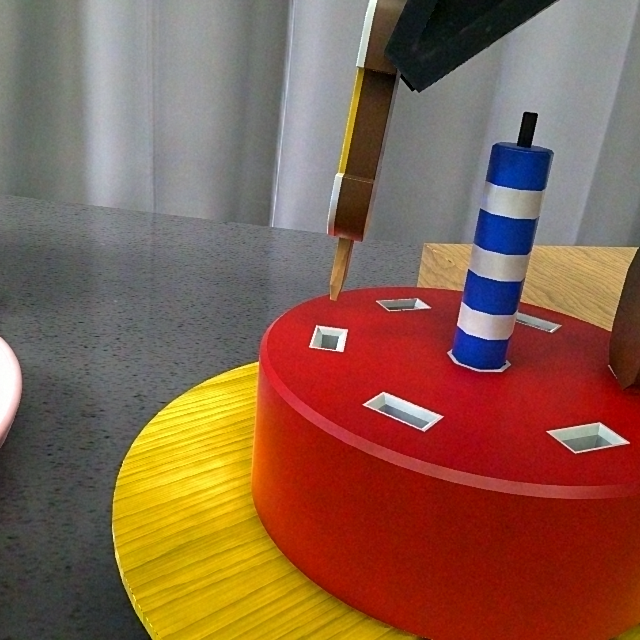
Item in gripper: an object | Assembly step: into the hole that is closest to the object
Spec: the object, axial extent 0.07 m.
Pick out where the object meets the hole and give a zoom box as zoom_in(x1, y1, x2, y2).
zoom_in(180, 80, 470, 370)
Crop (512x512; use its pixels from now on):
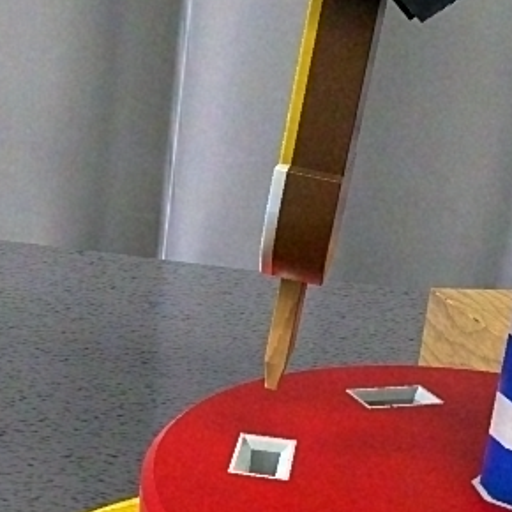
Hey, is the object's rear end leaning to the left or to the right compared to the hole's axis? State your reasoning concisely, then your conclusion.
Bottom at (274, 382)
30 mm back along its center line: (318, 159)
If it were straight, that would be at (299, 156)
The difference has a component of 19.6 px to the right
At about 8.01 px/mm, that's 19.6 / 8.01 = 2.4 mm
Its rear end leans asin(2.4 / 30) = 5° that way, so its bottom points to the left
Answer: Right
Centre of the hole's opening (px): (263, 455)
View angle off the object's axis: 71°
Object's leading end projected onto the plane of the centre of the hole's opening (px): (265, 455)
